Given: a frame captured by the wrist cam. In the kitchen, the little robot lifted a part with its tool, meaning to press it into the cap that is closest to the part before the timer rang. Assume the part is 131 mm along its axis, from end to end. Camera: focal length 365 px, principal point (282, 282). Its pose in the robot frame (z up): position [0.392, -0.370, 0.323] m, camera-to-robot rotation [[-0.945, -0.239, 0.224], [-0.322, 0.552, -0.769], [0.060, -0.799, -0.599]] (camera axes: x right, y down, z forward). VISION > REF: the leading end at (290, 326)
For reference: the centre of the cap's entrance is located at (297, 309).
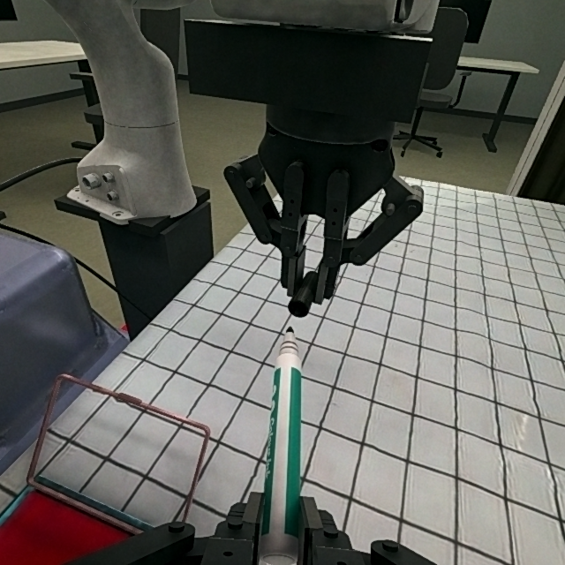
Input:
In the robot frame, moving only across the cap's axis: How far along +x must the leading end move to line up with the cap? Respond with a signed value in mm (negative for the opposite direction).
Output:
1
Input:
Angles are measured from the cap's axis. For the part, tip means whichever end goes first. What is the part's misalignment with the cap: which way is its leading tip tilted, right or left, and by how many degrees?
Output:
Left, 15.7 degrees
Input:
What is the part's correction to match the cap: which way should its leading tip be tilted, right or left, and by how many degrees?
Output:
Right, 15.7 degrees
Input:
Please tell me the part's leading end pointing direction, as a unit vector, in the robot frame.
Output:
[0.27, -0.96, 0.01]
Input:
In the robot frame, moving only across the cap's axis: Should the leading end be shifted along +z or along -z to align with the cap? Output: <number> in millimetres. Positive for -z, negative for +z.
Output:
2
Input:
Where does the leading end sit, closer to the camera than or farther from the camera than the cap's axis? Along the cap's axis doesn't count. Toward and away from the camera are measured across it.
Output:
closer
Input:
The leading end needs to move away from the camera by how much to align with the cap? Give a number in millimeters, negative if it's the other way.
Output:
2
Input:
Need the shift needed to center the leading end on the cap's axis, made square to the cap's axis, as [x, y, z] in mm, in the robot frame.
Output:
[1.0, 0.0, -2.1]
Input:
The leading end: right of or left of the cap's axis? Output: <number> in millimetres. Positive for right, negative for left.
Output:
0
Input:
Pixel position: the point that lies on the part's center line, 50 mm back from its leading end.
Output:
(287, 388)
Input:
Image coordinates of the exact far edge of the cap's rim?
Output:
(295, 315)
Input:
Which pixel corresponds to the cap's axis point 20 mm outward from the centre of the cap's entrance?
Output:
(289, 326)
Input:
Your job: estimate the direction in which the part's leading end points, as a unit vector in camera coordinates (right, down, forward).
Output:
[0.05, -0.61, 0.79]
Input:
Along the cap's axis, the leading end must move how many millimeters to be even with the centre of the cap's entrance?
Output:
22 mm
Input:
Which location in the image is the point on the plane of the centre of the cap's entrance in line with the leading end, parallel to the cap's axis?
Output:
(299, 307)
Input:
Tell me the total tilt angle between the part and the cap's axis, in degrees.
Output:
16.0°
